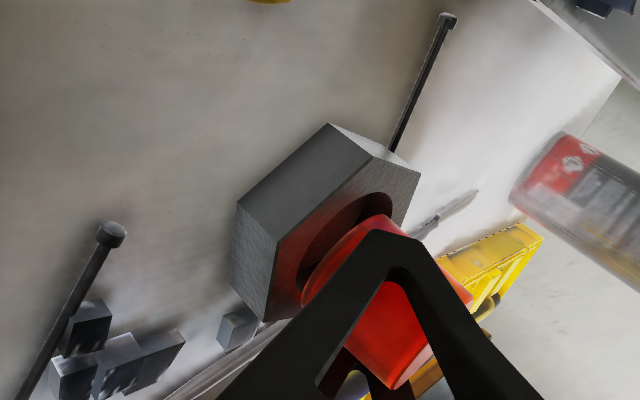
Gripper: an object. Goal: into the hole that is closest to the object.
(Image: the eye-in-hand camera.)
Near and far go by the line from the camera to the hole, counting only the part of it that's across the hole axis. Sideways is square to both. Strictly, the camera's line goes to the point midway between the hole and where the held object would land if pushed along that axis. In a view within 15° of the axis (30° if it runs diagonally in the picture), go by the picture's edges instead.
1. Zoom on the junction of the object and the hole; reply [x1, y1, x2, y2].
[250, 150, 460, 360]
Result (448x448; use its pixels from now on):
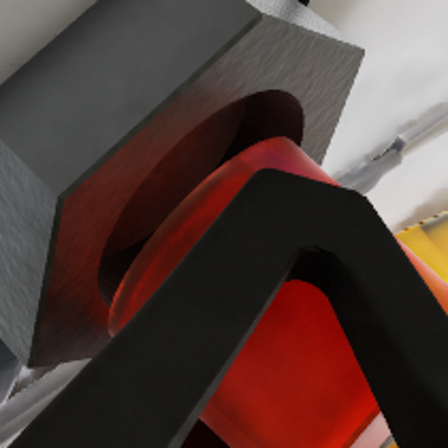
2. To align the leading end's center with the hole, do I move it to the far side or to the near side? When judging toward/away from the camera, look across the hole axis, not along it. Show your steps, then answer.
Leading end at (206, 241), hole at (206, 204)
Gap along the axis ≈ 1.9 mm
Pushed straight in, it lands at (196, 232)
Its miss has a component of 11.9 px to the far side
Scale that way ≈ 2.95 px/mm
Offset = 11.9 / 2.95 = 4.0 mm
Final answer: near side
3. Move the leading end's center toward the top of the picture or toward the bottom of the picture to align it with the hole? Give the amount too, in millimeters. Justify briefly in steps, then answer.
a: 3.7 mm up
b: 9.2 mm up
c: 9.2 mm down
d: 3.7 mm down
Leading end at (206, 241), hole at (206, 204)
Gap along the axis ≈ 1.9 mm
Pushed straight in, it lands at (196, 232)
Its miss has a component of 27.0 px toward the bottom of the picture
Scale that way ≈ 7.35 px/mm
Offset = 27.0 / 7.35 = 3.7 mm
Final answer: a
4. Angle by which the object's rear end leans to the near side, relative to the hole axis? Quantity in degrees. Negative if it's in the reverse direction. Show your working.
If it were straight, the object would be seen about 67° from end-on
It's seen about 73° from end-on
Its rear end leans 73 - 67 = 6° to the far side, so its leading end points to the near side
Final answer: -6
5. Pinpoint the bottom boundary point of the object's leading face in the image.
(116, 340)
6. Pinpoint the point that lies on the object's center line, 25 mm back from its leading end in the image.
(344, 369)
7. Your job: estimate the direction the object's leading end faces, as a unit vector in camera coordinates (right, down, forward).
[-0.68, -0.60, 0.41]
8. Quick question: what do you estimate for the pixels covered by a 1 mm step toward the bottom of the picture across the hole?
7.4
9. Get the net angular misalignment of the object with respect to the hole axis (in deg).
5 degrees
